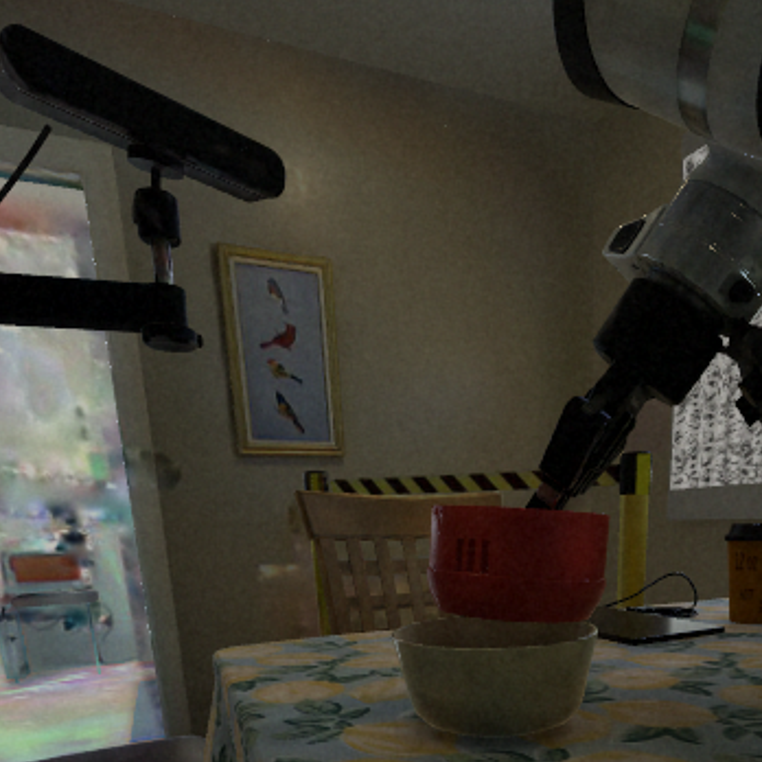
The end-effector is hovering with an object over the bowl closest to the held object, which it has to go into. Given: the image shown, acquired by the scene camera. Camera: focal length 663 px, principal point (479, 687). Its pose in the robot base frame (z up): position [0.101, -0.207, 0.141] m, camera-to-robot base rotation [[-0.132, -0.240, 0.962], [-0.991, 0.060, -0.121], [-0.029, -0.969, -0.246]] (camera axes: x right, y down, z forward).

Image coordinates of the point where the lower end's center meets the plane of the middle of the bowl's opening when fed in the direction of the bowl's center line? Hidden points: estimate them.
(513, 629)
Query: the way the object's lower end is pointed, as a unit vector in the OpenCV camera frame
[-0.06, 0.97, 0.23]
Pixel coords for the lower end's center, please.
(512, 612)
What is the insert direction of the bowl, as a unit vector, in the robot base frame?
[0.00, 0.00, -1.00]
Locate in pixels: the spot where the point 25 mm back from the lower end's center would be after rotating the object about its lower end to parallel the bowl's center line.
(512, 576)
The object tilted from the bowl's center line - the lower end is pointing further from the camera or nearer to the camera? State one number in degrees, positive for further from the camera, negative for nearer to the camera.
-1
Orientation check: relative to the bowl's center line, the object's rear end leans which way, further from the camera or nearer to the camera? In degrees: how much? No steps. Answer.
1° further
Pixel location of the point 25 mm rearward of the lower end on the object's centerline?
(515, 576)
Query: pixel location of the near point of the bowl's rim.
(493, 648)
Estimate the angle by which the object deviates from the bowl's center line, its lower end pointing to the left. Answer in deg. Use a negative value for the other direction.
+5
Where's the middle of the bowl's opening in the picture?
(494, 629)
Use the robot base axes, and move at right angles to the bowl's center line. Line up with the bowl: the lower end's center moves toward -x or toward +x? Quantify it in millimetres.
Can't tell exactly from this view: somewhere between 9.0 mm -x and 20.0 mm +x. A closer look or another angle would help.
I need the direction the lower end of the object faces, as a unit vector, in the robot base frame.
[0.00, 0.09, -1.00]
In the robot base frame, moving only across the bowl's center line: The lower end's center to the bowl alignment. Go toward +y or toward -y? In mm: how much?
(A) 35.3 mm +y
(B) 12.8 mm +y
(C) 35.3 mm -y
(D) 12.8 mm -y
B
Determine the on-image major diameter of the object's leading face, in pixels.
153
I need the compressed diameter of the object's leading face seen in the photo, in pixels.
18
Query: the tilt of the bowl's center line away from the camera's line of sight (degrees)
81
